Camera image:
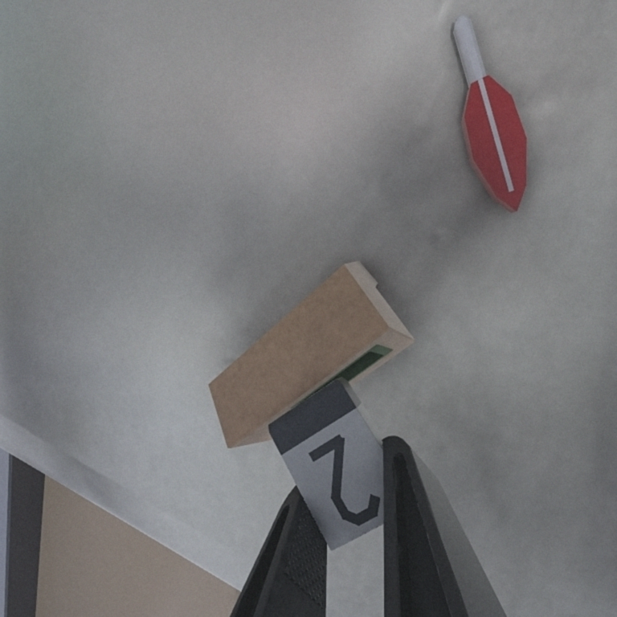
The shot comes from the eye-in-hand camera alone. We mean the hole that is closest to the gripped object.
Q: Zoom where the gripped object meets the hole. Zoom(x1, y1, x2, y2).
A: zoom(140, 317, 440, 617)
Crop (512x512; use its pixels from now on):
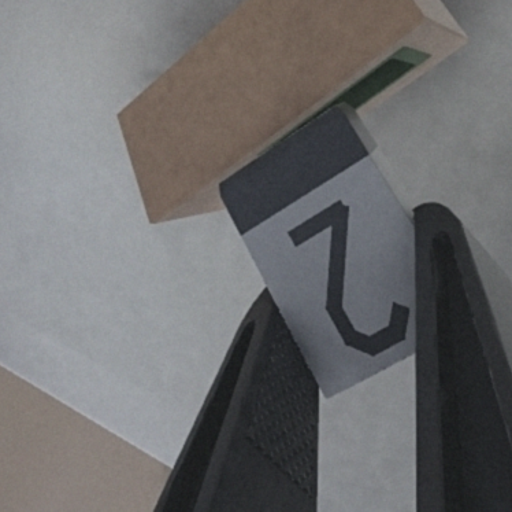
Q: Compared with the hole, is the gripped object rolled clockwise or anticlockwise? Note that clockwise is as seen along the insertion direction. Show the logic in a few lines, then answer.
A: Across its leading end, its midline runs from (224, 180) to (342, 101)
Matched to the hole, that would run from (229, 177) to (339, 103)
So it's rolled about 8° clockwise
Final answer: Clockwise
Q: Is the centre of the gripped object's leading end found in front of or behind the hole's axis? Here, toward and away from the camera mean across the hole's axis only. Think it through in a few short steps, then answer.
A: Leading end at (281, 142), hole at (344, 105)
Gap along the axis ≈ 4.6 mm
Pushed straight in, it lands at (270, 118)
Its miss has a component of 23.6 px toward the viewer
Scale that way ≈ 1.55 px/mm
Offset = 23.6 / 1.55 = 15.2 mm
Final answer: In front
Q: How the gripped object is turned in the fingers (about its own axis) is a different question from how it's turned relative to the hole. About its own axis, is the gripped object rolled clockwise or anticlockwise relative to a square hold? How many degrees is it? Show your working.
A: Across its leading end, its midline runs from (224, 180) to (342, 101)
Square in the fingers, that would run from (229, 177) to (339, 102)
So it's rolled about 7° clockwise
Final answer: Clockwise, 7 degrees
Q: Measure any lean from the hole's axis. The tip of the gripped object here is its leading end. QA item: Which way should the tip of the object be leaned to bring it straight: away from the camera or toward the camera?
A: The tip should be leaned 13° away from the camera.
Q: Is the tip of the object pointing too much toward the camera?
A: Yes
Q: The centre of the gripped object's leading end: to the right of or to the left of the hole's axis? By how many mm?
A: Left, 13.4 mm
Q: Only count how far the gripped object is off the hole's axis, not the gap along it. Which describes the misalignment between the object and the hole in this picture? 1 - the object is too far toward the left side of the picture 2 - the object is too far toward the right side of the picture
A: 1
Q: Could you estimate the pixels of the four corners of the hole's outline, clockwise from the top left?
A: (271, 146), (391, 57), (416, 64), (305, 144)
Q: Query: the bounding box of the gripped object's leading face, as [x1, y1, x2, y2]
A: [214, 99, 347, 185]
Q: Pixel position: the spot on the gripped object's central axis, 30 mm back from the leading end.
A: (382, 316)
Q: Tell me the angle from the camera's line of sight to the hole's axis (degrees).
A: 75 degrees
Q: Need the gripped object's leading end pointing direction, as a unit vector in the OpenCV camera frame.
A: [-0.52, -0.80, 0.29]
